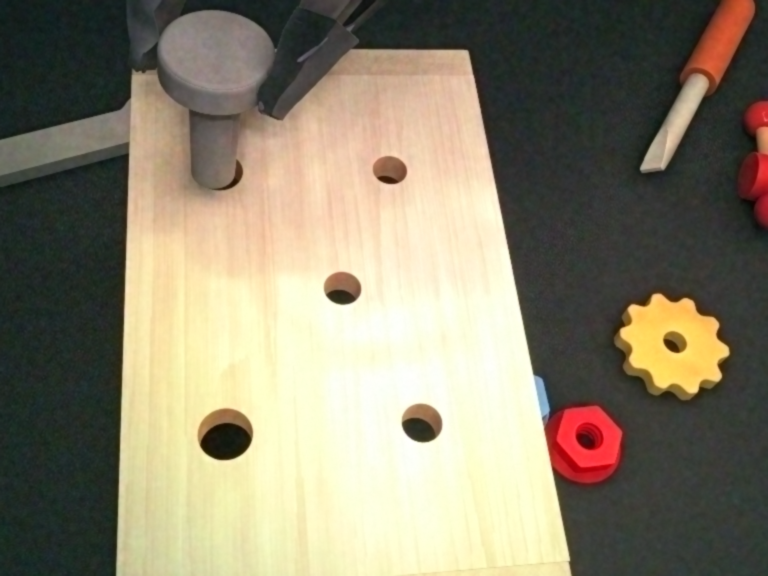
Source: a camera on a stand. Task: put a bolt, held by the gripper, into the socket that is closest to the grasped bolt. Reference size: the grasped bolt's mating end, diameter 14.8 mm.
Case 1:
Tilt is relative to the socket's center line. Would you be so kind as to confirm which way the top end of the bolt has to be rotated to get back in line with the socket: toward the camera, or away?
Toward

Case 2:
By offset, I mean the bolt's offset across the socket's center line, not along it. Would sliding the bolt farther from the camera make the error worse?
No

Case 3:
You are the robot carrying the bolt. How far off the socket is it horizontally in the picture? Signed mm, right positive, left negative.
-2.2 mm

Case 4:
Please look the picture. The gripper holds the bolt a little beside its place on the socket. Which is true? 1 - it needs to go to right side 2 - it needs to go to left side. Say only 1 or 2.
1

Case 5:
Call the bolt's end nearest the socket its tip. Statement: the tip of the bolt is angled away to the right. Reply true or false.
false

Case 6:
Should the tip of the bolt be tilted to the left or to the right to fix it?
The tip should be tilted to the right.
